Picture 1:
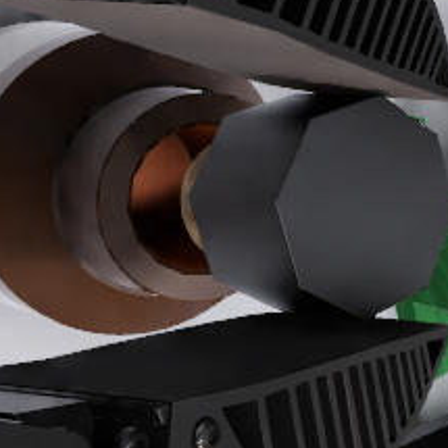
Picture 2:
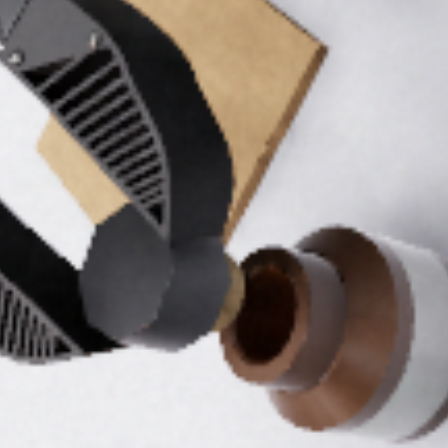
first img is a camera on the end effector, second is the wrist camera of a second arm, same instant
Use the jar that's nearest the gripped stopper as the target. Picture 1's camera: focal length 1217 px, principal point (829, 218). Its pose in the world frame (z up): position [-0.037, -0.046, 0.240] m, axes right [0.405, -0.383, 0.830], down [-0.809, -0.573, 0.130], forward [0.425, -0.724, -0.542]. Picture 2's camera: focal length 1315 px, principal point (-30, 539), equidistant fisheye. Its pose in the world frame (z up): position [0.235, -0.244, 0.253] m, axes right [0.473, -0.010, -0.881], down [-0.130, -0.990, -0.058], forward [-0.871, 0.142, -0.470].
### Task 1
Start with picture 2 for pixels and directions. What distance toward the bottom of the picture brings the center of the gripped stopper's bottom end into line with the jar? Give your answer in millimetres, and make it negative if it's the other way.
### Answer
2.8
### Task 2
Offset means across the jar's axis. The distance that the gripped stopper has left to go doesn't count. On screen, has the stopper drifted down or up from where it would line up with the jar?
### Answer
Up
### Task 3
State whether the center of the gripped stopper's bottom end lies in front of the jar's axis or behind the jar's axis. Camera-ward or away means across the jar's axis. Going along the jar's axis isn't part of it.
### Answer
behind
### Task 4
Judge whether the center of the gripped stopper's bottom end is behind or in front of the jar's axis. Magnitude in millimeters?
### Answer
1.9 mm behind
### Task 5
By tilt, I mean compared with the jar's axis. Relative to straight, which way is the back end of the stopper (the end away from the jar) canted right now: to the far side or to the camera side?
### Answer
Camera side
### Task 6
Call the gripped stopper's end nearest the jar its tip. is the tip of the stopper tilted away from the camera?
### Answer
yes
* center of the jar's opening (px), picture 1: (208, 198)
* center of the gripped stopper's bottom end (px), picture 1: (238, 199)
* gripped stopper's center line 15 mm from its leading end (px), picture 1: (305, 203)
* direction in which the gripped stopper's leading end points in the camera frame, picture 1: [-0.88, -0.04, 0.46]
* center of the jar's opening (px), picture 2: (262, 314)
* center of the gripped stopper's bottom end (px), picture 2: (215, 292)
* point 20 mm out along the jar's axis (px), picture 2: (196, 301)
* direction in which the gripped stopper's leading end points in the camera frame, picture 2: [0.81, 0.05, 0.58]
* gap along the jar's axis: 13.7 mm
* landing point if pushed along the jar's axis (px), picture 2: (259, 302)
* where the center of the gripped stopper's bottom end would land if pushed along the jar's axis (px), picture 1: (189, 189)
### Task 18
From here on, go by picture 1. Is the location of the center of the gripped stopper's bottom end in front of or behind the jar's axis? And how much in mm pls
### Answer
3.3 mm in front
